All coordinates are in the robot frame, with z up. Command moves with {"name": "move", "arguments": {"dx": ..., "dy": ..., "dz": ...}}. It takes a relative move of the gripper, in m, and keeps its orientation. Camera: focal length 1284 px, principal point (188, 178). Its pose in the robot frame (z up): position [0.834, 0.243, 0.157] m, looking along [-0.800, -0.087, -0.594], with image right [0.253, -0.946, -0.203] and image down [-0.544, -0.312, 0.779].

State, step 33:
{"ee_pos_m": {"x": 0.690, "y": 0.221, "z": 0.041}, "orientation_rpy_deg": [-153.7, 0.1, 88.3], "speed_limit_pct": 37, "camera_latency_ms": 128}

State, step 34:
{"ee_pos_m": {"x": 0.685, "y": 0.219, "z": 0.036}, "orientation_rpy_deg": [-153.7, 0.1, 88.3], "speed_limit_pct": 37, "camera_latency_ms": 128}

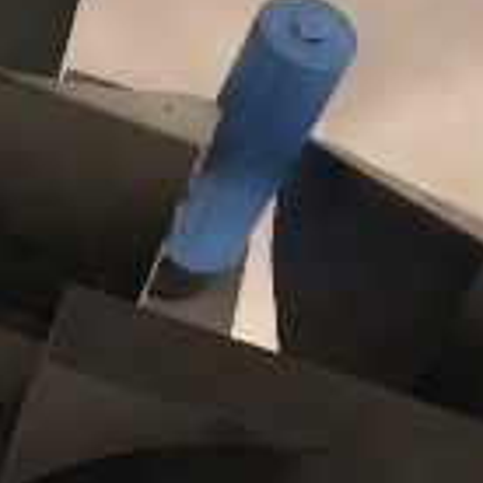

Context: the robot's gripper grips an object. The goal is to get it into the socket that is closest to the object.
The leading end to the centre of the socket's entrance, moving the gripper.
{"name": "move", "arguments": {"dx": -0.008, "dy": 0.003, "dz": 0.000}}
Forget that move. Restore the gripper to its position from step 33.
{"name": "move", "arguments": {"dx": 0.005, "dy": 0.002, "dz": 0.005}}
